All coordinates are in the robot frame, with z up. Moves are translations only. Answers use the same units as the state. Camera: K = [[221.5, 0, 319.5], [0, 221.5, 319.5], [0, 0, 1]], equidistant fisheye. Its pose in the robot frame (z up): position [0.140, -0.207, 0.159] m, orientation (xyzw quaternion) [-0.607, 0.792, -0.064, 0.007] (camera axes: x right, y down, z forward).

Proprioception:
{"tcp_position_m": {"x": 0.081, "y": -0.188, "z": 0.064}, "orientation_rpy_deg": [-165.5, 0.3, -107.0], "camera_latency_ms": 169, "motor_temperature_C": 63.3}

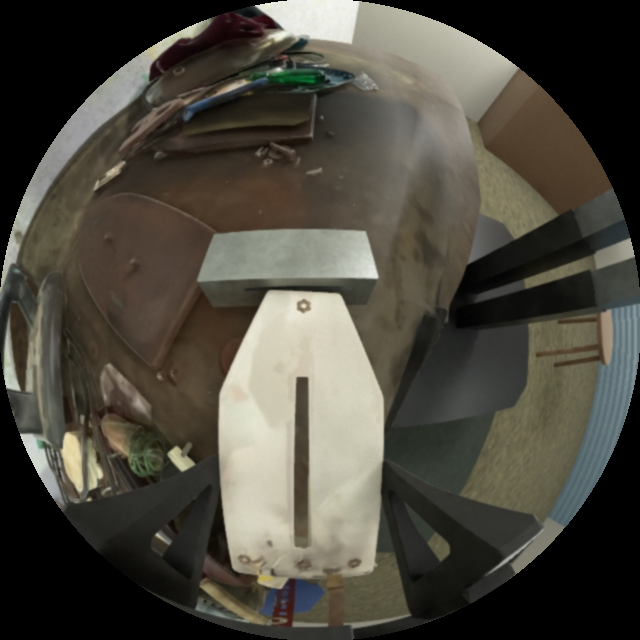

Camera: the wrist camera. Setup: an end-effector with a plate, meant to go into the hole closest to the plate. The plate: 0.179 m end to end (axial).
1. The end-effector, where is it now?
{"x": 0.081, "y": -0.188, "z": 0.064}
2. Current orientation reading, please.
[-165.5, 0.3, -107.0]
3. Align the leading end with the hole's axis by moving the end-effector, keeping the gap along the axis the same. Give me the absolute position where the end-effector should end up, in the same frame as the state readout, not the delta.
{"x": 0.082, "y": -0.186, "z": 0.064}
